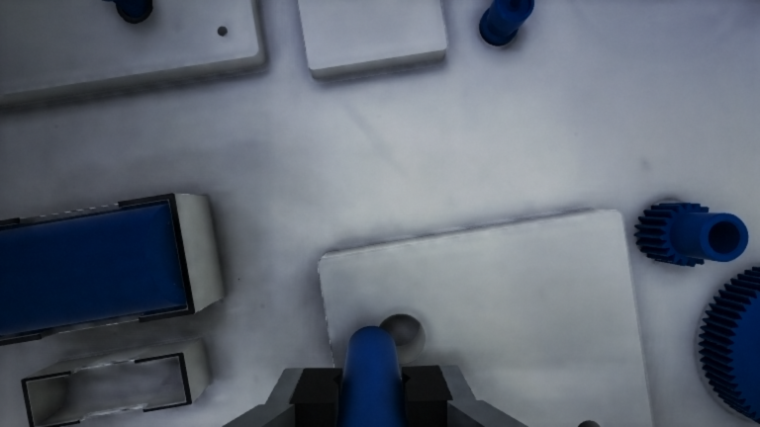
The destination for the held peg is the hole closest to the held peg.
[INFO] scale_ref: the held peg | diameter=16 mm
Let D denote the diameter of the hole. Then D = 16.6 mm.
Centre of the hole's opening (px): (400, 338)
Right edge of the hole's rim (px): (425, 336)
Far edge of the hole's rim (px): (402, 363)
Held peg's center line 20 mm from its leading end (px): (371, 386)
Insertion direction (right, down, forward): [-0.02, -0.02, 1.00]
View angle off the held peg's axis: 28.3°
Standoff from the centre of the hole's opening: 0.13 cm
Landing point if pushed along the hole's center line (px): (371, 346)

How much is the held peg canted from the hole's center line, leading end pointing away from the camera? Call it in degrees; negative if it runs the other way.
-3.8

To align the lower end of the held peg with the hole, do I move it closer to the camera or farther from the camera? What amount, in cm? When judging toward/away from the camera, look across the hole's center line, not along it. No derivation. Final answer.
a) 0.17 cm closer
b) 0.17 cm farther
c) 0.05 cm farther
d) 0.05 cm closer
a

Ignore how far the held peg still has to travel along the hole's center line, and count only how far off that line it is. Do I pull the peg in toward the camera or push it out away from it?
Pull it in toward the camera, 1.7 mm.

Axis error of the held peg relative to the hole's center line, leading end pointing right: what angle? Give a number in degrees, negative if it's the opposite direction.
-0.3
